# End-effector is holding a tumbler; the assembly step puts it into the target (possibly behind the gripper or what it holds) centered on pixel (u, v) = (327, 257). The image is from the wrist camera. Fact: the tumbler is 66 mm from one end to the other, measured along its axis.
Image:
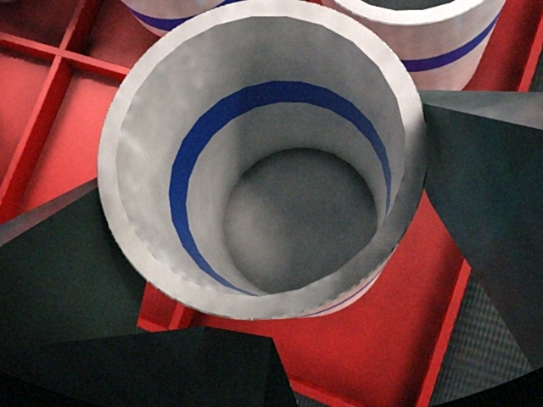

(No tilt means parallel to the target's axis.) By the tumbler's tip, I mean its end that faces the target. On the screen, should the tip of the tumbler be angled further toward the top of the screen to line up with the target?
Yes

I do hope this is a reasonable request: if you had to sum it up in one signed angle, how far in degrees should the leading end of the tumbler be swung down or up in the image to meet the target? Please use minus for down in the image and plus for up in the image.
+2°

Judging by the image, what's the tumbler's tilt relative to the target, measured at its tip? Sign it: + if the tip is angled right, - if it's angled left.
-3°

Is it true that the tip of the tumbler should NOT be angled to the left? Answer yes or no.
yes

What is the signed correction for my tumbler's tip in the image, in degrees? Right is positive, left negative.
3°

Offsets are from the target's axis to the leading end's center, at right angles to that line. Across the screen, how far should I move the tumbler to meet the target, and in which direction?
2.1 mm to the right

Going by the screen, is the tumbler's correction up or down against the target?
The correction is down on the screen.
